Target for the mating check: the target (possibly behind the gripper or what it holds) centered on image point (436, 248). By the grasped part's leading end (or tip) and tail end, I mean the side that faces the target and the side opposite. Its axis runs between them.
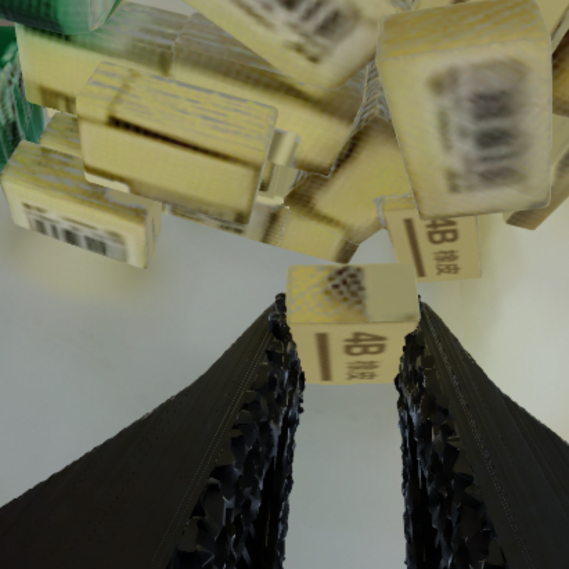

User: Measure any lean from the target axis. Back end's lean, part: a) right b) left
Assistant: a
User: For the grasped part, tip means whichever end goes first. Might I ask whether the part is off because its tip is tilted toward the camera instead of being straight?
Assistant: Yes
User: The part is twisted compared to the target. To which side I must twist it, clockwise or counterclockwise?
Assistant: Counterclockwise
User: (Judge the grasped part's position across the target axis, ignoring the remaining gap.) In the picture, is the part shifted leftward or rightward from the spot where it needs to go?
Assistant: It's shifted leftward.
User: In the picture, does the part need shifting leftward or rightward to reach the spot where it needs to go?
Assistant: It needs shifting rightward.
